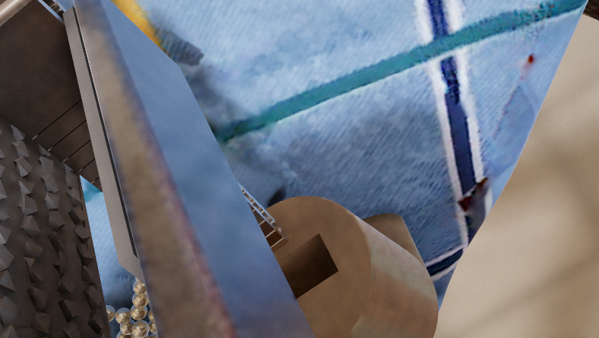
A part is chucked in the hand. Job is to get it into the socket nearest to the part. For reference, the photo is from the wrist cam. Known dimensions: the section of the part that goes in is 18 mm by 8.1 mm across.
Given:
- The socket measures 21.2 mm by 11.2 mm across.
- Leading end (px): (256, 261)
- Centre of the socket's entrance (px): (295, 274)
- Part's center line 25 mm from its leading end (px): (190, 201)
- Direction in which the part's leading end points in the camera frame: [0.54, 0.61, 0.58]
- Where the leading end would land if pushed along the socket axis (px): (300, 280)
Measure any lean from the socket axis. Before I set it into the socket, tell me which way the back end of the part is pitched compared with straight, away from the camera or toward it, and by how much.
Away from the camera by 9°
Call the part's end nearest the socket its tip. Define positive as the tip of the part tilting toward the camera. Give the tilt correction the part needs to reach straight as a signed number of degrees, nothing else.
-9
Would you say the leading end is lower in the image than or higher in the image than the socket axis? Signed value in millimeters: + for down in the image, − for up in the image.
1
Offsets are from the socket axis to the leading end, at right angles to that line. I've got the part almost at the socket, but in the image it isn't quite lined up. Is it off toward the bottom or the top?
bottom
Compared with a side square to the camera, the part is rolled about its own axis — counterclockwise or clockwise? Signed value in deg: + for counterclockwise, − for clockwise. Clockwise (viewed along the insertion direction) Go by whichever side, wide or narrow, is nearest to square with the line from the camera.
-17
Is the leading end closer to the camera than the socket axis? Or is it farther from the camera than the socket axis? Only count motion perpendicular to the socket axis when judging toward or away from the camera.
Closer
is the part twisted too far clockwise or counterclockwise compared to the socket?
counterclockwise
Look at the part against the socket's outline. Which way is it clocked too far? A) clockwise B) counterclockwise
B
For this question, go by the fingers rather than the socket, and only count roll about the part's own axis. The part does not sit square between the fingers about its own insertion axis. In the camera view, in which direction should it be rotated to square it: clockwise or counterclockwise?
Clockwise
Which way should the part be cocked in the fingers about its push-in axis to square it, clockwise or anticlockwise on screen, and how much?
clockwise, 6°
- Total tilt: 16 degrees
